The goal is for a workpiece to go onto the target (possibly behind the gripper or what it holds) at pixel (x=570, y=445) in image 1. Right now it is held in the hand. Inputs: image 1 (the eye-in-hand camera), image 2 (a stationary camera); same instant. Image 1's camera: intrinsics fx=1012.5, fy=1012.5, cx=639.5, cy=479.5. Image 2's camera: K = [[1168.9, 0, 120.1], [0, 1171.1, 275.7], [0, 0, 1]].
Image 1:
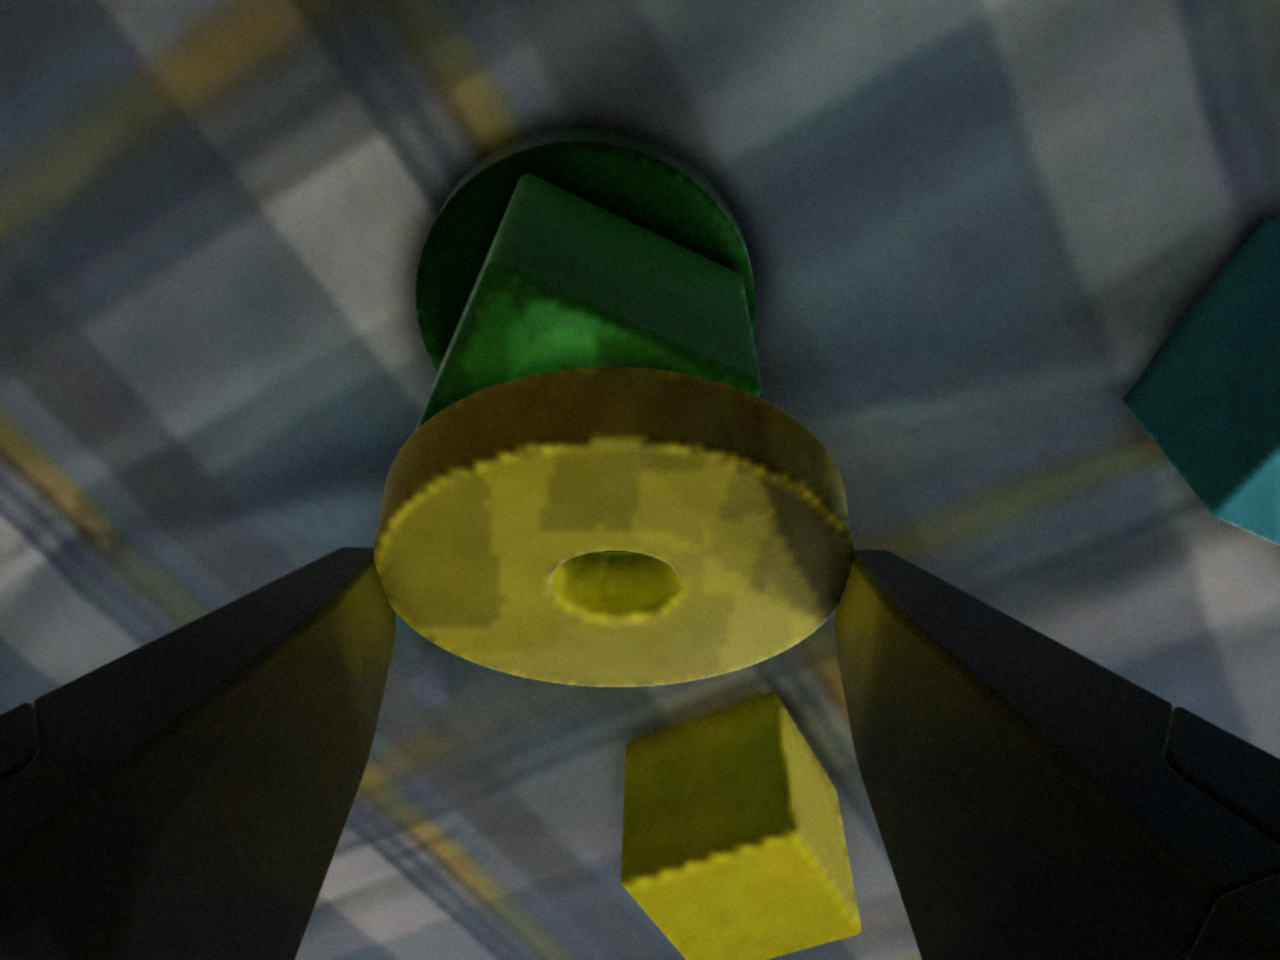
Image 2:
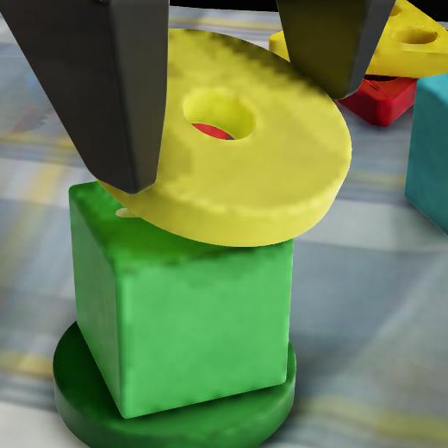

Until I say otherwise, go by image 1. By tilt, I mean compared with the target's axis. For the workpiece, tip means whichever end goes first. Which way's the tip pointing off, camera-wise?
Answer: Toward the camera.
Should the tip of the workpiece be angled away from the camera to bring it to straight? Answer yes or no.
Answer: yes
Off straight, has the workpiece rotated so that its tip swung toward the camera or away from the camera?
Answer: Toward the camera
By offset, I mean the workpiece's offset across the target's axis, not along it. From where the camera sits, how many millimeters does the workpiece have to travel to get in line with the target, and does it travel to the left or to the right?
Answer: 5.3 mm, to the left
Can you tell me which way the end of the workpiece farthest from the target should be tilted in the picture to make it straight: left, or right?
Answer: Left
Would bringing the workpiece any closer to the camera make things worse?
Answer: No
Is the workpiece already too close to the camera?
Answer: No
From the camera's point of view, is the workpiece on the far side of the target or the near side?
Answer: The far side
